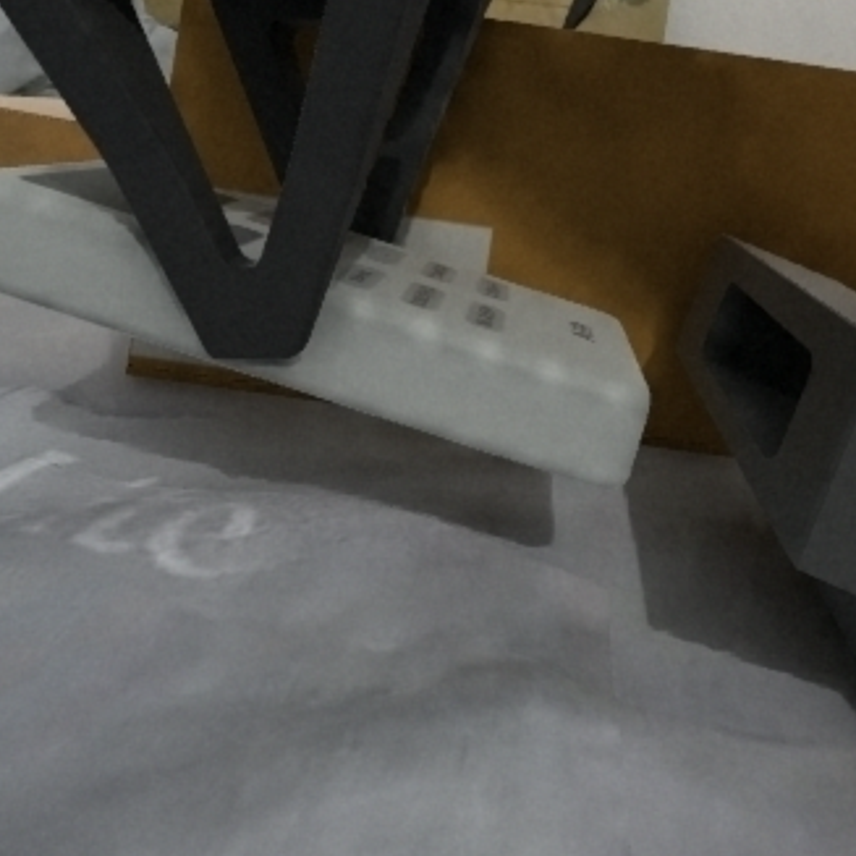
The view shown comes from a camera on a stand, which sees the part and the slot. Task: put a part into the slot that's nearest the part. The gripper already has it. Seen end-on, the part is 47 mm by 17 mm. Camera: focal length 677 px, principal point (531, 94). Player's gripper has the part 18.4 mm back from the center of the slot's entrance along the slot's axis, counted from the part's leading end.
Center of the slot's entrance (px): (747, 355)
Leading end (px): (626, 392)
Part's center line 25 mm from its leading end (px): (500, 352)
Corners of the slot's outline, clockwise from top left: (730, 279), (817, 357), (771, 467), (699, 354)
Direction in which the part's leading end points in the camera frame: [0.95, 0.30, -0.02]
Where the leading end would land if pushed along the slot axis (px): (716, 431)
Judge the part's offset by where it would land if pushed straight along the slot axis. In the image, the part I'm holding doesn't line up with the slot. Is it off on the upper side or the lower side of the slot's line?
lower
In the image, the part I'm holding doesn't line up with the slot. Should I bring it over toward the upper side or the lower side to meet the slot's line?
upper
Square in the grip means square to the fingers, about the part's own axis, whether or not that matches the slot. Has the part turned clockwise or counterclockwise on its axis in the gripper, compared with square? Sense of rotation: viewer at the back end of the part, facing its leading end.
Counterclockwise
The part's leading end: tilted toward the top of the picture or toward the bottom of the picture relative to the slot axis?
Up
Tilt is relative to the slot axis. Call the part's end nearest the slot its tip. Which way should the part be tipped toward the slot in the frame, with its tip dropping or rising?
dropping
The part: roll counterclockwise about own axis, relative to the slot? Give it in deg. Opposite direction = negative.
1
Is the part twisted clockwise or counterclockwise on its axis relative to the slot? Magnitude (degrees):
1° counterclockwise
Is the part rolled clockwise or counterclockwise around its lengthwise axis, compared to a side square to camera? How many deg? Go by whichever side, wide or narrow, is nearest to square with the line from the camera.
18° clockwise
